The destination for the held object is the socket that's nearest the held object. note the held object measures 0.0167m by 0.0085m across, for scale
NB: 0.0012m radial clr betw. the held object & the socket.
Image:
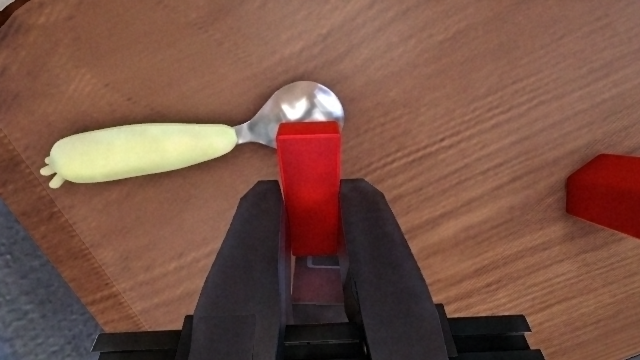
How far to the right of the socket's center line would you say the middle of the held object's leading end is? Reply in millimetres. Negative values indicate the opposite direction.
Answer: -8.5
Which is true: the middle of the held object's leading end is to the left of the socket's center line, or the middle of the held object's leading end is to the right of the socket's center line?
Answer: Left
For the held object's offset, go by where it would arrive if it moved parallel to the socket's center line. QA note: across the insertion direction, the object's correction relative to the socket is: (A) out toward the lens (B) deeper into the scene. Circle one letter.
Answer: B
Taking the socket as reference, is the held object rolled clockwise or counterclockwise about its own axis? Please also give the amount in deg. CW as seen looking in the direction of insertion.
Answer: Counterclockwise, 1 degree
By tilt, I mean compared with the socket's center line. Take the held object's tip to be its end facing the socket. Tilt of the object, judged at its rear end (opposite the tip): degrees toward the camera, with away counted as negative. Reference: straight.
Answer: 8°
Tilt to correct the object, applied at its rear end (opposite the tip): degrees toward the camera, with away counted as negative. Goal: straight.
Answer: -8°
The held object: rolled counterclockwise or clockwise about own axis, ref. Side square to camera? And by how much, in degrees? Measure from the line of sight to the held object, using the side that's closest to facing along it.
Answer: Clockwise, 2 degrees
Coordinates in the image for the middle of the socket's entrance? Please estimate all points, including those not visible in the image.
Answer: (336, 255)
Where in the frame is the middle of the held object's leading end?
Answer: (314, 247)
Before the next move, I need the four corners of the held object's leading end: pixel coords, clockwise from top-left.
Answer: (293, 239), (336, 237), (337, 256), (291, 257)
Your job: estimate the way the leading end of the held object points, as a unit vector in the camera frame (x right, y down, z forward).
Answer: [0.02, 0.80, 0.60]
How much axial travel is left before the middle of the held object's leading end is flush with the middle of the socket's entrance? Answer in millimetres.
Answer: 3.7 mm
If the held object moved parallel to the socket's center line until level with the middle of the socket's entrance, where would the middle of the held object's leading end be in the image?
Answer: (314, 254)
